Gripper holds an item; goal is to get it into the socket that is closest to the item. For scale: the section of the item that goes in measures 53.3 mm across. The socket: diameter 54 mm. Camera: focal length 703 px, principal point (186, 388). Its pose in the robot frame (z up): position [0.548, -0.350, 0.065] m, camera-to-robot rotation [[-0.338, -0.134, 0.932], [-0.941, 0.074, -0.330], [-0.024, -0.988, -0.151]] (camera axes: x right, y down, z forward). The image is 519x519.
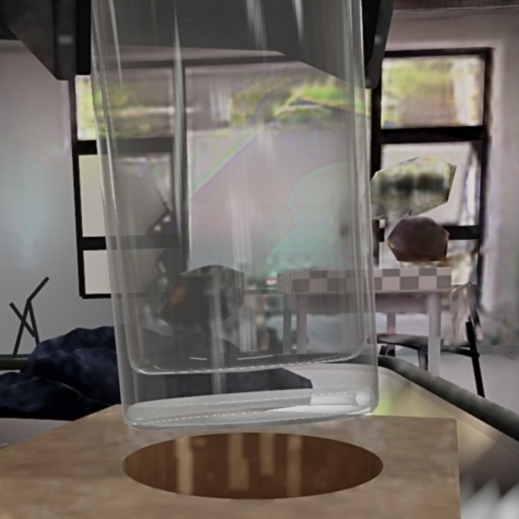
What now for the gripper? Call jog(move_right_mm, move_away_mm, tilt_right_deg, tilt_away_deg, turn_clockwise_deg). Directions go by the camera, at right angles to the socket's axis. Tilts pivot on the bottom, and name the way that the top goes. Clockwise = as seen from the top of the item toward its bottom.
jog(0.0, 0.1, 3, -7, 0)

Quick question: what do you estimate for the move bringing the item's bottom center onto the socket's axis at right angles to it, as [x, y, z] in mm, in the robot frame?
[0.1, -0.1, 0.0]

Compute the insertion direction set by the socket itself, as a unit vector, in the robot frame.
[0.00, 0.00, -1.00]
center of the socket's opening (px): (250, 459)
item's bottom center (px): (249, 419)
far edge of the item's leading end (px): (250, 412)
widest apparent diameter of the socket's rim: 261 px
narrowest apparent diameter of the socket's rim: 67 px
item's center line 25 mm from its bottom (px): (241, 300)
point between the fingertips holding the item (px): (234, 4)
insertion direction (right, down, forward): [0.02, 0.99, 0.15]
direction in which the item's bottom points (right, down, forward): [0.07, 1.00, 0.02]
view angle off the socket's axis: 75°
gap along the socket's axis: 8.8 mm
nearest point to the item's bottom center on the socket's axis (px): (249, 419)
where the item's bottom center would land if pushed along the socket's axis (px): (250, 460)
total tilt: 8°
